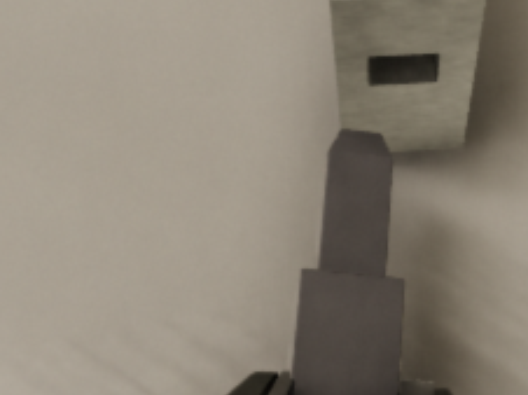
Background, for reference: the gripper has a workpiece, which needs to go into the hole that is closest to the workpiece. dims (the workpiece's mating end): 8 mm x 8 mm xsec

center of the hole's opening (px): (403, 69)
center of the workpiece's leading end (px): (358, 138)
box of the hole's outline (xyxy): [367, 53, 440, 85]
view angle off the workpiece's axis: 63.4°
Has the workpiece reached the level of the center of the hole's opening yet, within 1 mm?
no
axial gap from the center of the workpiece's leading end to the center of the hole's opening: 7 mm
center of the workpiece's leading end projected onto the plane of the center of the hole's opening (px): (356, 88)
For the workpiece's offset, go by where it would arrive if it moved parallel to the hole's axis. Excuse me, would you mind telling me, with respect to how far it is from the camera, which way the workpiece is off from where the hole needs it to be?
Too far from the camera
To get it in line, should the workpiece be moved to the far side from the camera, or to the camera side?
To the camera side, 5 mm.
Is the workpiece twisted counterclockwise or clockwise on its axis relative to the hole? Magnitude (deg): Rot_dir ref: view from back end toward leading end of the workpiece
clockwise, 8.4°
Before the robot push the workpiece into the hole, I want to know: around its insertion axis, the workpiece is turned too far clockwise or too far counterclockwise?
Too far clockwise
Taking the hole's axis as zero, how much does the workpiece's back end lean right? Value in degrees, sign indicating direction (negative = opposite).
-6.3
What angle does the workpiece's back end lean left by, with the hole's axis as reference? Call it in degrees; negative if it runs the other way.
6.3
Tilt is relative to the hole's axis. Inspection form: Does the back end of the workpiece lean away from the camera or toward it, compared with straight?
The back end leans 5.8° toward the camera.
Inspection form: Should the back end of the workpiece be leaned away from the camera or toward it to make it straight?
The back end should be leaned 5.8° away from the camera.
